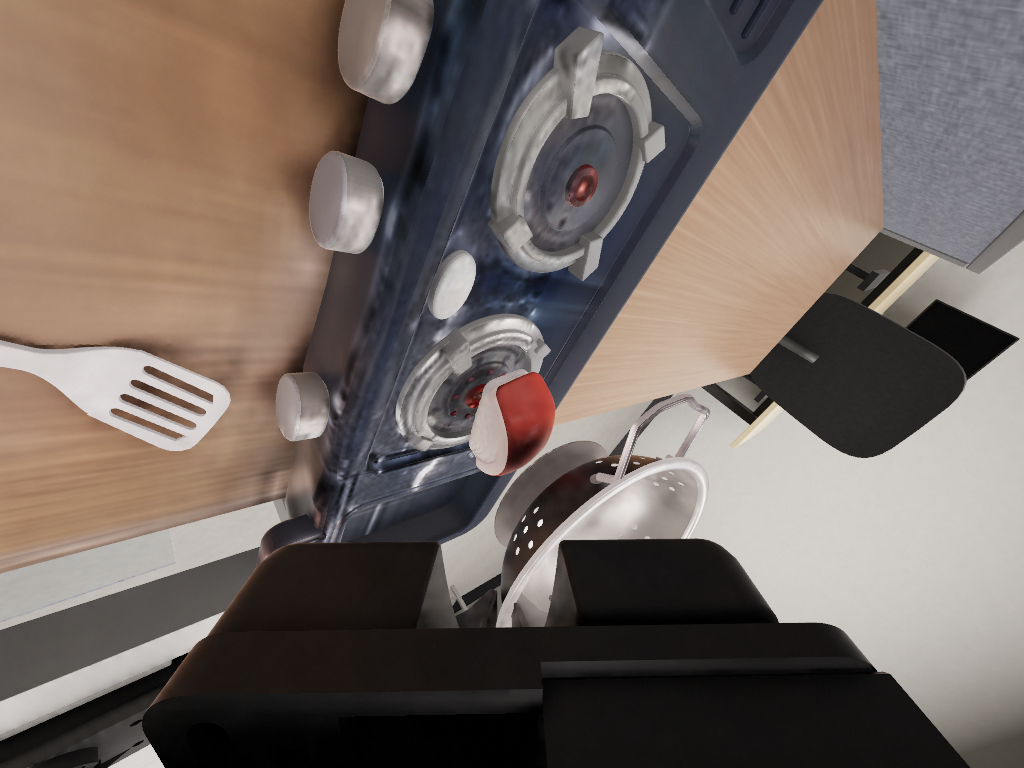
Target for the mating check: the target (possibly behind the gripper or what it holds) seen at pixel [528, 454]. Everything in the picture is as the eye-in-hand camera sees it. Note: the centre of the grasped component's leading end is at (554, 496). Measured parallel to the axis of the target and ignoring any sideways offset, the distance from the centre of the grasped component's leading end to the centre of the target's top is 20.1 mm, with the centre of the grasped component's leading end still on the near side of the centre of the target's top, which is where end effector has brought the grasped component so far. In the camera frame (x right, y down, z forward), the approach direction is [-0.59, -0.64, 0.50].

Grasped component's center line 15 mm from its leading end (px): (575, 521)
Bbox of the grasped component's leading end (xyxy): [493, 439, 607, 547]
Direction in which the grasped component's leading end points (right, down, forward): [-0.50, -0.48, 0.72]
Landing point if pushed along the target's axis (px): (526, 462)

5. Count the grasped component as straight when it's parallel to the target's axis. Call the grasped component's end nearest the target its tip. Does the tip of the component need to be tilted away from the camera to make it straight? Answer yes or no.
no

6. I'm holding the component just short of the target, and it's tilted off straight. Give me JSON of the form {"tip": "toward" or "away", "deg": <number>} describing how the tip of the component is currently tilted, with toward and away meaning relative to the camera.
{"tip": "away", "deg": 16}

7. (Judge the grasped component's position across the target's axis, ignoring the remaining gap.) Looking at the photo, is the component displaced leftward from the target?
Yes

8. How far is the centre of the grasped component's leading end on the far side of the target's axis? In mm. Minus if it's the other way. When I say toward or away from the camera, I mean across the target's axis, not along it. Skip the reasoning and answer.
6

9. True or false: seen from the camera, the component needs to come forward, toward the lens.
True
